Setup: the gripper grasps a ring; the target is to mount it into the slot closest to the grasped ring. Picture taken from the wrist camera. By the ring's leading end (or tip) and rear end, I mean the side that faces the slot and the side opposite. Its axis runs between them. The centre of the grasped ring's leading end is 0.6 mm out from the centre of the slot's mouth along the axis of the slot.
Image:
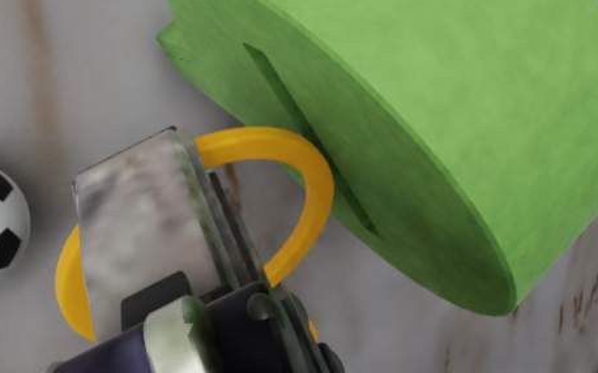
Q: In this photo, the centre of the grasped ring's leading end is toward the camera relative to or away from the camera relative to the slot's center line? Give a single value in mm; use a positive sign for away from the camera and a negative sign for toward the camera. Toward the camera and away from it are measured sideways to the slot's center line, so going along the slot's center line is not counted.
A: 0.5

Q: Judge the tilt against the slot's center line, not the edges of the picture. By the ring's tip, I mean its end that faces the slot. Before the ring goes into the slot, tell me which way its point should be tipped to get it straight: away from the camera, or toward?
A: Away

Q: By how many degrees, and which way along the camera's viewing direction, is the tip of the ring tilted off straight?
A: 4° toward the camera

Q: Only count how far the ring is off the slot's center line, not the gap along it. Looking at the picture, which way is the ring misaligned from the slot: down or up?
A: Down

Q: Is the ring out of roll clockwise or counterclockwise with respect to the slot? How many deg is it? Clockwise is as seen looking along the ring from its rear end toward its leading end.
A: 15° clockwise

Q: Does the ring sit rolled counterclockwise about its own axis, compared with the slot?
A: No

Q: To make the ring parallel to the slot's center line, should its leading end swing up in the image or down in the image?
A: Up
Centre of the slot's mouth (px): (321, 154)
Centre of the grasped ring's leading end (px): (327, 164)
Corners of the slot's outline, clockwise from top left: (240, 41), (263, 51), (384, 241), (363, 226)
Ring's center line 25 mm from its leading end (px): (230, 230)
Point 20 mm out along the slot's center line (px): (255, 219)
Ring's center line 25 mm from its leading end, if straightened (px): (244, 247)
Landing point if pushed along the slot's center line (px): (329, 162)
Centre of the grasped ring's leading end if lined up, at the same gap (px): (319, 156)
